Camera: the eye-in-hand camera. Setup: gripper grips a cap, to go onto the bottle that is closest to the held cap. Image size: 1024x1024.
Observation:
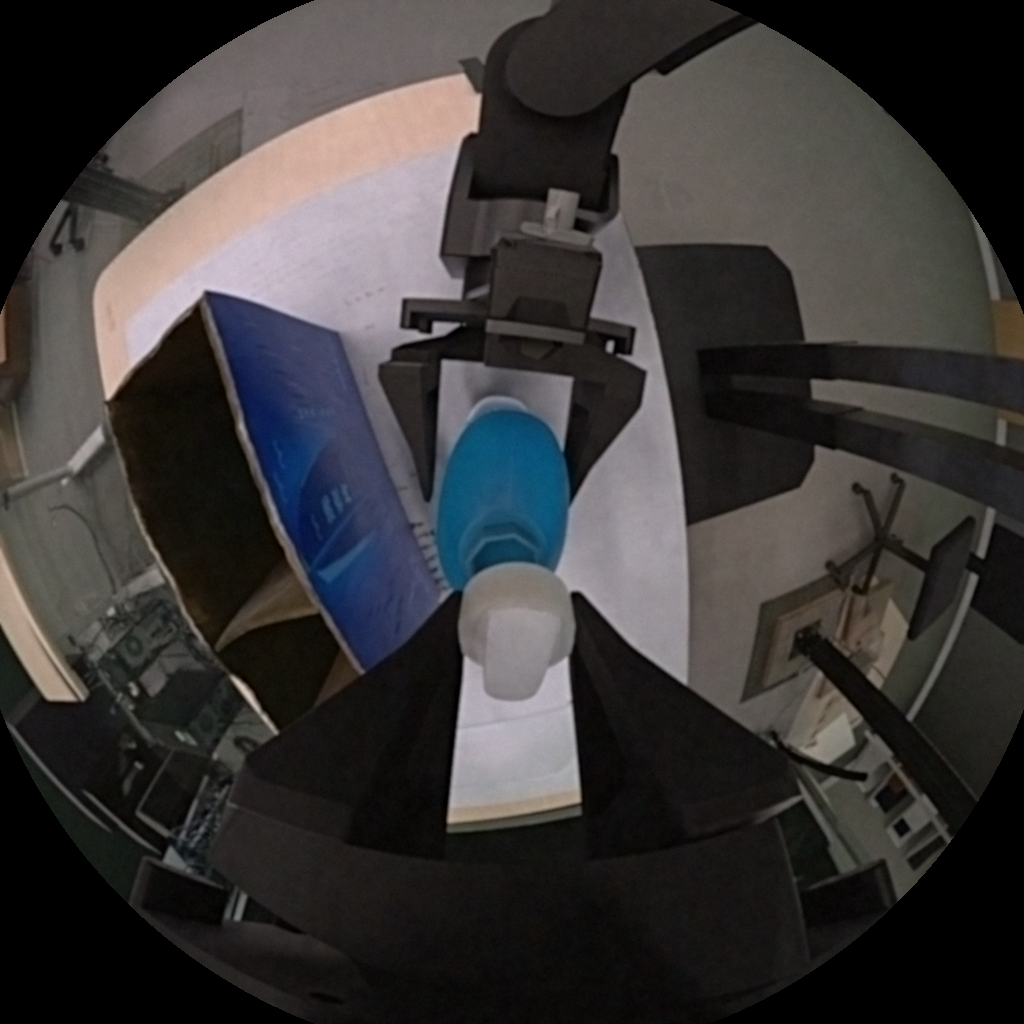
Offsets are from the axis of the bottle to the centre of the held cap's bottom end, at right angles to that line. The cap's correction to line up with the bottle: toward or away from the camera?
Toward
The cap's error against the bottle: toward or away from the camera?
Away
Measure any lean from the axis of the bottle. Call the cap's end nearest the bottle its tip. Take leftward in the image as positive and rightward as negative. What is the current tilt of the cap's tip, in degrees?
-5°
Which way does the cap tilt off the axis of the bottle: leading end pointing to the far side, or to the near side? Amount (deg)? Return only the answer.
12° to the near side
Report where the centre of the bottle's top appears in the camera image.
[505, 570]
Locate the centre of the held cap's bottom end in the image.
[516, 603]
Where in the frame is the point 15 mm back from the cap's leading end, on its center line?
[516, 643]
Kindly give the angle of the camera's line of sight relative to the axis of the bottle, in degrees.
28
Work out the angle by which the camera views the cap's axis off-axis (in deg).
45
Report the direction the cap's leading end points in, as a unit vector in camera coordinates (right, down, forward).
[0.01, -0.52, 0.86]
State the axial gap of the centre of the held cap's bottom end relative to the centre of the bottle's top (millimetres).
17
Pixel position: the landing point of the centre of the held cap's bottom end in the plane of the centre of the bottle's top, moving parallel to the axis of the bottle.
[512, 576]
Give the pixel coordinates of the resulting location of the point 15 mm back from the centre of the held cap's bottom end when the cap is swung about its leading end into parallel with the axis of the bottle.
[520, 635]
